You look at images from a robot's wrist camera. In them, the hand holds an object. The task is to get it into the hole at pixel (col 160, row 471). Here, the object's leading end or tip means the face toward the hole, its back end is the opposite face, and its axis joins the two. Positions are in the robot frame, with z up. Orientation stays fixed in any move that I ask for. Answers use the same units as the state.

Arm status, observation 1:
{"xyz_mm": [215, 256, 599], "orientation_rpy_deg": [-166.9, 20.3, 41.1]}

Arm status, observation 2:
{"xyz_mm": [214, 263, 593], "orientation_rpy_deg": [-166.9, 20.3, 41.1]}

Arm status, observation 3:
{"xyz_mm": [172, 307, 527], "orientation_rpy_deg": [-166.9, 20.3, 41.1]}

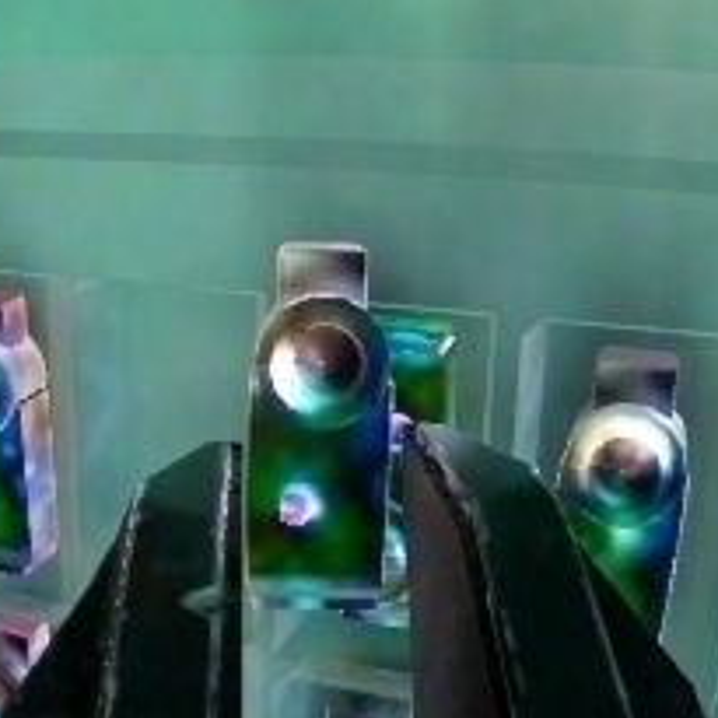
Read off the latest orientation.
[-166.9, 20.3, 41.1]
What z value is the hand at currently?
527 mm
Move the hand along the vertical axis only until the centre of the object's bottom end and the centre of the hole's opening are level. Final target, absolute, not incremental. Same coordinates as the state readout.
[172, 307, 522]
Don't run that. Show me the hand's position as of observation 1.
[215, 256, 599]
